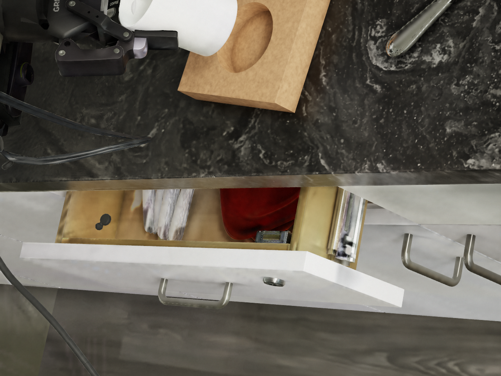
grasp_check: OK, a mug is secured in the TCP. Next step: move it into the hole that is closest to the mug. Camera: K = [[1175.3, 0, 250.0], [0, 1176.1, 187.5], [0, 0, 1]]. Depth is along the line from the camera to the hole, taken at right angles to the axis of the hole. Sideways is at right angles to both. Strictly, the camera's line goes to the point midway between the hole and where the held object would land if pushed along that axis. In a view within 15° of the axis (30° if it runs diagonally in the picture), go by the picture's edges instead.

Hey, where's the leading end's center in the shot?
[218, 24]

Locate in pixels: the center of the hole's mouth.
[244, 37]

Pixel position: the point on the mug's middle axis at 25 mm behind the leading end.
[195, 14]

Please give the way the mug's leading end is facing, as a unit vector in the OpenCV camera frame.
[0.80, 0.28, 0.52]

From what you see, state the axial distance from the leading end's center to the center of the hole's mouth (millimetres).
36

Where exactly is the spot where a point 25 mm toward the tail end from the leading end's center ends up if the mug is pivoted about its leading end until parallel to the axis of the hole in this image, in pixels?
[199, 13]

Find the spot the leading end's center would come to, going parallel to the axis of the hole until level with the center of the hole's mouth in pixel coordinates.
[244, 38]

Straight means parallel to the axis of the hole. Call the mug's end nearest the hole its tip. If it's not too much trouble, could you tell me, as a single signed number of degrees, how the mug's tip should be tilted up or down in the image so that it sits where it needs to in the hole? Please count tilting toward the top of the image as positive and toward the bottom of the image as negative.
-5°

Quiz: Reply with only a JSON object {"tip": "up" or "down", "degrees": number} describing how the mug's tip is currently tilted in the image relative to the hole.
{"tip": "up", "degrees": 5}

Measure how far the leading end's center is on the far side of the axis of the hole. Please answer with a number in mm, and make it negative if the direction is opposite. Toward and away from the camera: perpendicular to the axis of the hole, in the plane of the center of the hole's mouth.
-1

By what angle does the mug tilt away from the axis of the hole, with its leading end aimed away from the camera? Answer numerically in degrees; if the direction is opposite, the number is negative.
-12
